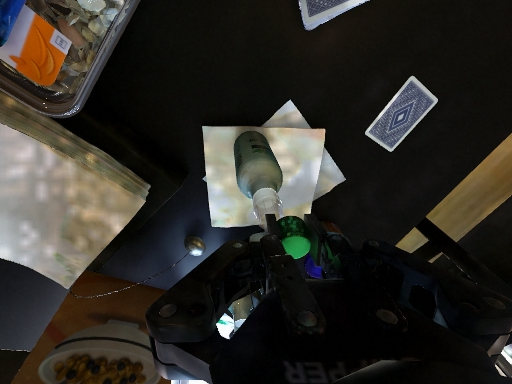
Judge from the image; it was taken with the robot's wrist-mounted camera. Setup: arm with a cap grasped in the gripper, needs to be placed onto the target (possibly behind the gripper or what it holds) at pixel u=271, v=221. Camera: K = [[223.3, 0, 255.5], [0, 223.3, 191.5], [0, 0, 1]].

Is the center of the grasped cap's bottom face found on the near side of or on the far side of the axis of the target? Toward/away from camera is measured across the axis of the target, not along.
far side

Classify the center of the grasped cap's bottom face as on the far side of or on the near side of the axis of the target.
far side

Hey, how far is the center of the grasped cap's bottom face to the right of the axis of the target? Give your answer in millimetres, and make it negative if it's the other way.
10.6

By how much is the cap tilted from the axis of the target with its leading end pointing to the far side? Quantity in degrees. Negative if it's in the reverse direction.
2

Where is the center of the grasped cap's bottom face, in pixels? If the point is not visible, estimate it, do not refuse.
(288, 228)

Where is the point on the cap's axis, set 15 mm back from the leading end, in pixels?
(292, 242)

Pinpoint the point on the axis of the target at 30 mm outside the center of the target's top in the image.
(279, 250)

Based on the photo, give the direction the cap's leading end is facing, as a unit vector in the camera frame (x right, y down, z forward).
[-0.06, -0.53, 0.85]

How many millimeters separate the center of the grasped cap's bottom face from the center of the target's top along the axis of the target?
8.7 mm

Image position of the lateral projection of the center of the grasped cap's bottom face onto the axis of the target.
(274, 228)

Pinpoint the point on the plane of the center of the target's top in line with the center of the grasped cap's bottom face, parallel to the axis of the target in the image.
(286, 221)

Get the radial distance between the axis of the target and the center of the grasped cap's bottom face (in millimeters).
11.4 mm
